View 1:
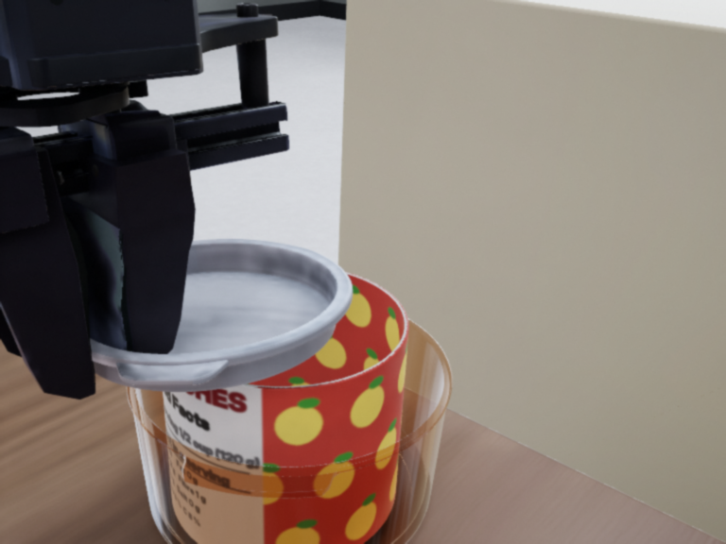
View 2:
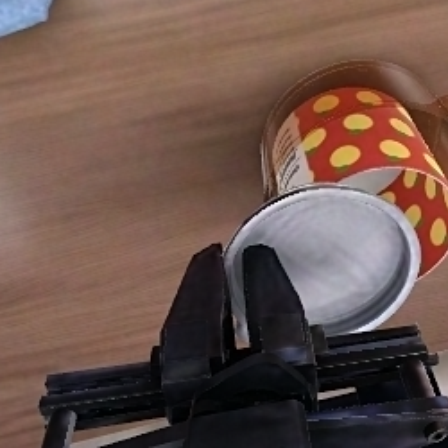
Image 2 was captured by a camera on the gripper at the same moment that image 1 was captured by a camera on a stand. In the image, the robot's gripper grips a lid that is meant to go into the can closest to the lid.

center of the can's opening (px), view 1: (285, 317)
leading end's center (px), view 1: (207, 325)
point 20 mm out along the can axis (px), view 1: (284, 244)
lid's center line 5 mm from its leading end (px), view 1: (205, 306)
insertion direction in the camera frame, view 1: [-0.04, 0.90, 0.44]
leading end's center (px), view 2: (317, 254)
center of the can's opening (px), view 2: (376, 236)
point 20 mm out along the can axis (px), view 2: (392, 280)
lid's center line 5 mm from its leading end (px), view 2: (320, 264)
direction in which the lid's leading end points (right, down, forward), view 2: [-0.15, -0.46, 0.87]
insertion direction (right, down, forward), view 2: [-0.15, -0.54, 0.83]
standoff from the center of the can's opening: 5.2 mm
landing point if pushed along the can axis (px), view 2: (315, 243)
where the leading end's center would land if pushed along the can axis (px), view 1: (208, 345)
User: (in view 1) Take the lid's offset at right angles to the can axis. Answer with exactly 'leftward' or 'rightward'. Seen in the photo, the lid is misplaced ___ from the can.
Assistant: leftward
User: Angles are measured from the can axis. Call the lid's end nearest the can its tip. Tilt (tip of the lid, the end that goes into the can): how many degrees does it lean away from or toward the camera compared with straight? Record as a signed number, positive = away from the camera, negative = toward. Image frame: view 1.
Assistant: -3.8°
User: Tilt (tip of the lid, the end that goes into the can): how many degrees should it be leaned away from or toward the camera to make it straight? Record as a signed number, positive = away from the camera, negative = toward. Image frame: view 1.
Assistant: 3.8°
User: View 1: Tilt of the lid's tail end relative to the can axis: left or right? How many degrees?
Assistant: 2.8 degrees left
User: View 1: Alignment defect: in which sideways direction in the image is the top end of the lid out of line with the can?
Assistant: Left
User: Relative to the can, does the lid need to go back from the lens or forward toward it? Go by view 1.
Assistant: Back from the lens, 11.6 mm.
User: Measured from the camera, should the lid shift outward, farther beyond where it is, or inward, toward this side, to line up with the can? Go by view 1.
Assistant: Outward
